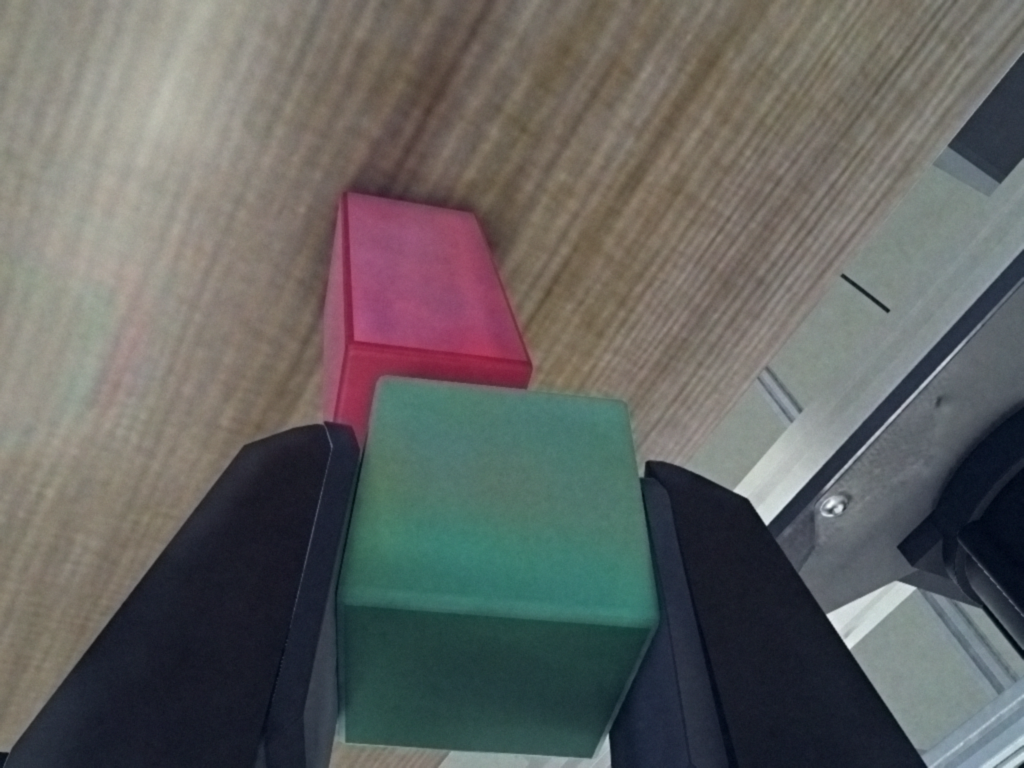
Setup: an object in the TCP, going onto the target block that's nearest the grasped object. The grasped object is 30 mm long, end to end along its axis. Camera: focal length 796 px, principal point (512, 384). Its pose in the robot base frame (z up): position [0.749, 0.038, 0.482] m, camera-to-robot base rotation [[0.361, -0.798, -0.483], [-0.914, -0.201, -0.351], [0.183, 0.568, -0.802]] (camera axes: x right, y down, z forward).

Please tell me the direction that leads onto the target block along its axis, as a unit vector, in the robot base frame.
[0.00, 0.00, -1.00]
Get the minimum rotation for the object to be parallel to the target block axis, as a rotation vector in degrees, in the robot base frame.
[8, 10, 0]
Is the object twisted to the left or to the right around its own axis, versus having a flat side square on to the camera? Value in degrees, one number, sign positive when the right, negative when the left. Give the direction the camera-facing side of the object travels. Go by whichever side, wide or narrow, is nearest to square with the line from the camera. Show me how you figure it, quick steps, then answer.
Across its leading end, its midline runs from (375, 457) to (603, 479)
Square to the camera, that would run from (375, 465) to (605, 472)
So it's rolled about 5° to the right
=> 5
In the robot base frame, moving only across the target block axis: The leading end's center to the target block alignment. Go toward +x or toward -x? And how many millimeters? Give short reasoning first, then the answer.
Move to the right ≈ -7.9 mm, along [0.47, -0.88, 0.00]
Move away from the viewer ≈ 11.0 mm, along [-0.88, -0.47, 0.00]
x: -7.9 × 0.47 + 11.0 × -0.88 = -13.4 mm
=> -x, 13.4 mm
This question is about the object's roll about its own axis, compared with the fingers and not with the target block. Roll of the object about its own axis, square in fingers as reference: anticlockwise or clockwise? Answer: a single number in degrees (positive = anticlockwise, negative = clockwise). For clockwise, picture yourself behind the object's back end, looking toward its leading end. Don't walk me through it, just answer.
0
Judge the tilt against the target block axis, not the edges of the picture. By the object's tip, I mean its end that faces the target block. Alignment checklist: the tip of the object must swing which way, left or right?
left
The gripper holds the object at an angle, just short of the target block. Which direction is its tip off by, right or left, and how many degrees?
Right, 11 degrees
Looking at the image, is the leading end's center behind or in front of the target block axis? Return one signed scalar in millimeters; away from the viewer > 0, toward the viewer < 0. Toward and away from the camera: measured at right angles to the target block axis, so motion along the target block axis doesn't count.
-11.0
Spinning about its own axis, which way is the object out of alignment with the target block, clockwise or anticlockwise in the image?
It's out anticlockwise.
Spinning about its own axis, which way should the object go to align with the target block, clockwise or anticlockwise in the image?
It should go clockwise.
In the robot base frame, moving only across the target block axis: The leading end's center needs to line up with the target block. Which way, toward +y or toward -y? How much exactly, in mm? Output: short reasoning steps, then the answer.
Move to the right ≈ -7.9 mm, along [0.47, -0.88, 0.00]
Move away from the viewer ≈ 11.0 mm, along [-0.88, -0.47, 0.00]
y: -7.9 × -0.88 + 11.0 × -0.47 = 1.8 mm
=> +y, 1.8 mm
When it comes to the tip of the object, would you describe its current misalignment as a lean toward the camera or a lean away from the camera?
Toward
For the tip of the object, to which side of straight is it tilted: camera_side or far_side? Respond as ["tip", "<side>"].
["tip", "camera_side"]
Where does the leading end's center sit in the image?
(490, 468)
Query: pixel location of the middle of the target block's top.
(426, 433)
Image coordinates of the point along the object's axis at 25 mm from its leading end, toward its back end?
(484, 647)
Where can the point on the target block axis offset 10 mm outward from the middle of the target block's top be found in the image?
(432, 475)
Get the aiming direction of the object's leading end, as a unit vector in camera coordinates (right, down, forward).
[0.00, -0.66, 0.75]
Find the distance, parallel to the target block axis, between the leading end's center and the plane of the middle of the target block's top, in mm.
23.5 mm
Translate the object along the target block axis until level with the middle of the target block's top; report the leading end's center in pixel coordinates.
(465, 367)
